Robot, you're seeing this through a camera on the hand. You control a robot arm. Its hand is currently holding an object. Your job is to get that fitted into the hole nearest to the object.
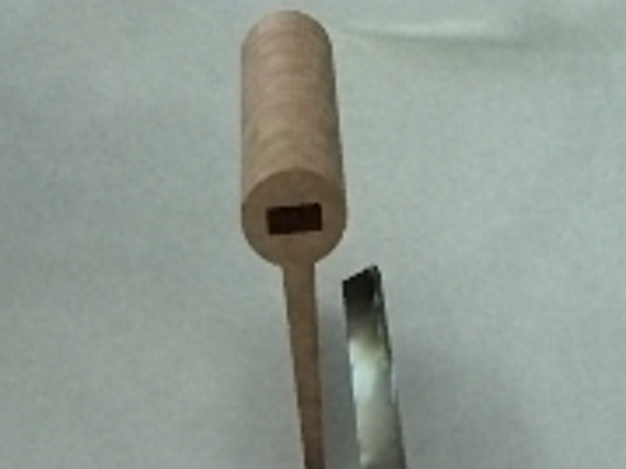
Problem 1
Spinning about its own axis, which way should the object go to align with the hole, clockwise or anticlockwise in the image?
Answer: It should go clockwise.
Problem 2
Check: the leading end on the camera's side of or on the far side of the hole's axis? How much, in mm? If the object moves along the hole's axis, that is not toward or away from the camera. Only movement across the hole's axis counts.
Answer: 7.0 mm to the far side
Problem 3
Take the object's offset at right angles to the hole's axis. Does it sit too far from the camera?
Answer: Yes.
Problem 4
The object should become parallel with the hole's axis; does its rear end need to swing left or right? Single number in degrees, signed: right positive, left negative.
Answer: -1
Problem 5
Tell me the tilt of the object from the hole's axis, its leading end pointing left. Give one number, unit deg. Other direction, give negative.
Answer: +1
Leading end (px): (361, 277)
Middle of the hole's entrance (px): (294, 219)
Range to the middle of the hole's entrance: 27.7 cm
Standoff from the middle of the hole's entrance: 7.3 mm
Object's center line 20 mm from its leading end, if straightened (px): (368, 347)
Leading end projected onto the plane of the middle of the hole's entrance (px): (358, 254)
